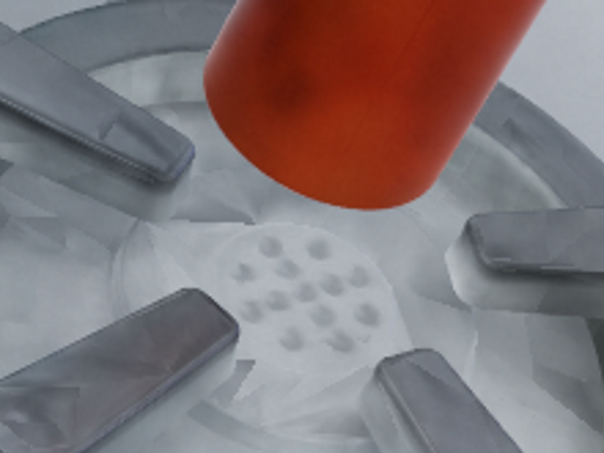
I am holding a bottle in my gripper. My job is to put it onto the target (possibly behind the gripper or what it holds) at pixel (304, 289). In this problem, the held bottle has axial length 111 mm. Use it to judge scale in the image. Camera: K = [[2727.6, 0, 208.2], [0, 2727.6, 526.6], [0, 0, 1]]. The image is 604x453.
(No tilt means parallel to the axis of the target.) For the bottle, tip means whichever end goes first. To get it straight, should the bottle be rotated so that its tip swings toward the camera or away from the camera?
Away from the camera
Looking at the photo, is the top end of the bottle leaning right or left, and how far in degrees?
Right, 7.1°
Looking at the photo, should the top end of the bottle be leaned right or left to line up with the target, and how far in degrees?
Left, 7.1°
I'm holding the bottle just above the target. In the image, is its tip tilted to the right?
No
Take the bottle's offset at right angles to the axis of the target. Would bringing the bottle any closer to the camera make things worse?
Yes
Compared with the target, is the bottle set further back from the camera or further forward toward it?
Further forward
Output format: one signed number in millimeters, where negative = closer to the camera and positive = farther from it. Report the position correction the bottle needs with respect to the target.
8.0
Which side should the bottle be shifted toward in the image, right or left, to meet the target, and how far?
Right, 6.2 mm
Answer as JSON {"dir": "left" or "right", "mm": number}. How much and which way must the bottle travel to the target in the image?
{"dir": "right", "mm": 6.2}
